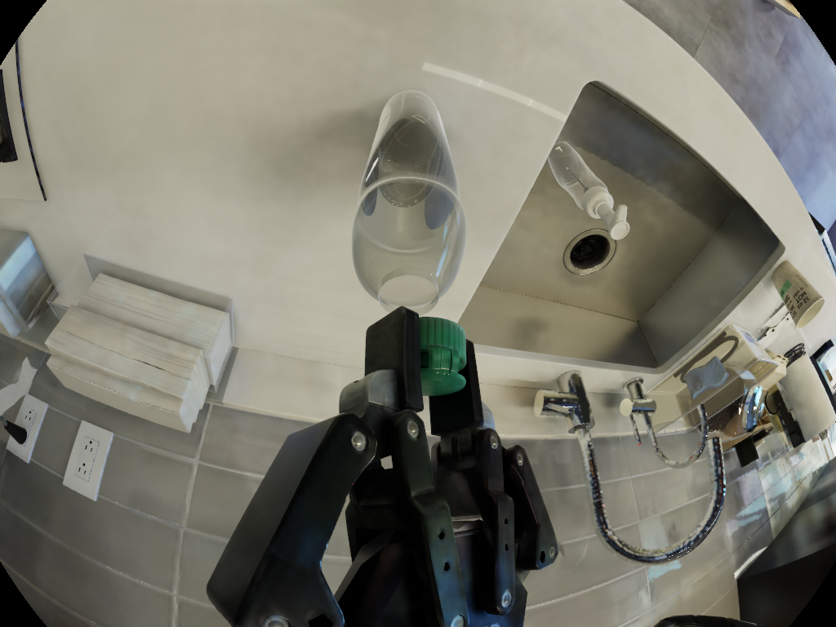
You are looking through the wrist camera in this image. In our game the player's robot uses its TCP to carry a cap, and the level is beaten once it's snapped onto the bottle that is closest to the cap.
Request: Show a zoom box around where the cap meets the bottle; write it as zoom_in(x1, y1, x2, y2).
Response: zoom_in(360, 230, 540, 410)
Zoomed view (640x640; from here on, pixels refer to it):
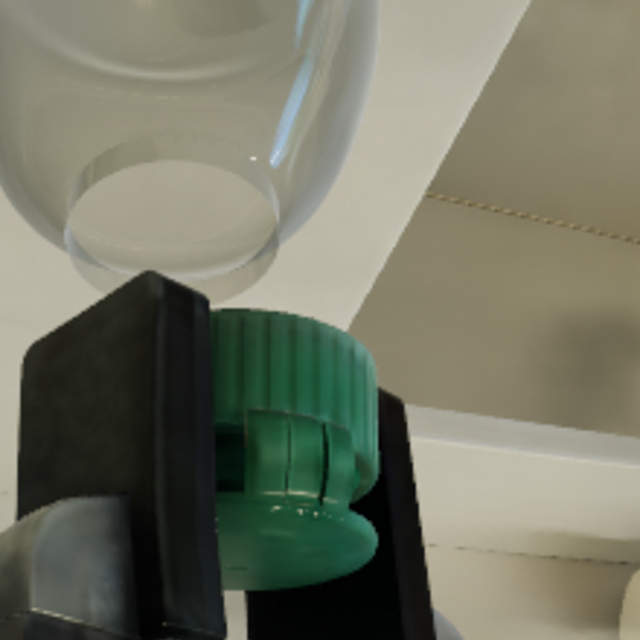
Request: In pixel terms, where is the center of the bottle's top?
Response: (172, 212)
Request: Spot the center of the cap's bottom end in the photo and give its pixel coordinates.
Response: (240, 373)
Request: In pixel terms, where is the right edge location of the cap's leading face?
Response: (375, 375)
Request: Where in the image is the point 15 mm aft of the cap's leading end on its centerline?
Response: (238, 503)
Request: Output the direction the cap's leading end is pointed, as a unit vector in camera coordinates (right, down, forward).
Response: [0.02, -0.87, 0.50]
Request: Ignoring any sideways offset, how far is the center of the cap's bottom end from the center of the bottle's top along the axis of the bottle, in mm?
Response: 14 mm
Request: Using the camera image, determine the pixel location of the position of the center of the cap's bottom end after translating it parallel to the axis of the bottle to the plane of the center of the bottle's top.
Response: (235, 278)
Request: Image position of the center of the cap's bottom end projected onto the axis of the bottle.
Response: (172, 310)
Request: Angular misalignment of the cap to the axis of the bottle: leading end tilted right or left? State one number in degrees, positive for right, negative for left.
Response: 3
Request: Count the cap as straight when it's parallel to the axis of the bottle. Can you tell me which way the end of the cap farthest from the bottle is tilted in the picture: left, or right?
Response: Left
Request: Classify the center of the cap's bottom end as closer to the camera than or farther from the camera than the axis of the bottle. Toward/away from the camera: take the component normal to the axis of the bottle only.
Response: Farther
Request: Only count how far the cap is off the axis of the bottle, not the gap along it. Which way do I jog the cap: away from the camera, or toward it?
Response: toward
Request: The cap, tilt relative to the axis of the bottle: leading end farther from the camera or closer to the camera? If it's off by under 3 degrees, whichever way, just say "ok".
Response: Closer
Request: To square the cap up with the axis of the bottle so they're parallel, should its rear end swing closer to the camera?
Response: Yes
